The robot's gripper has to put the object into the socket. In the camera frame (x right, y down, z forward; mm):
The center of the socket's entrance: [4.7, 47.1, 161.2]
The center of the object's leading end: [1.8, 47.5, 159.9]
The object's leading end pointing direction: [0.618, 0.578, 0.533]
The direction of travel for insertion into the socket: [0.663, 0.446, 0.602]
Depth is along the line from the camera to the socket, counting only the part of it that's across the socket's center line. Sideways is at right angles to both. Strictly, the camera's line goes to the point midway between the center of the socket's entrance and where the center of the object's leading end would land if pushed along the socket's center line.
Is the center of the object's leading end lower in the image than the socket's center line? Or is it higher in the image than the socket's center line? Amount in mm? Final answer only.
1.7 mm lower
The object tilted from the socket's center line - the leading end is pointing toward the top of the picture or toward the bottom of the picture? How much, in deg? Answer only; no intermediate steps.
8.8° down
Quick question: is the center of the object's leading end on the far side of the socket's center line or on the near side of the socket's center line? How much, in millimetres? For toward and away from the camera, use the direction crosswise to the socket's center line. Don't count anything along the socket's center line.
0.9 mm to the far side
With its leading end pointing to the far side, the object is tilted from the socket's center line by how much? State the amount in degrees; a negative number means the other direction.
-1.7
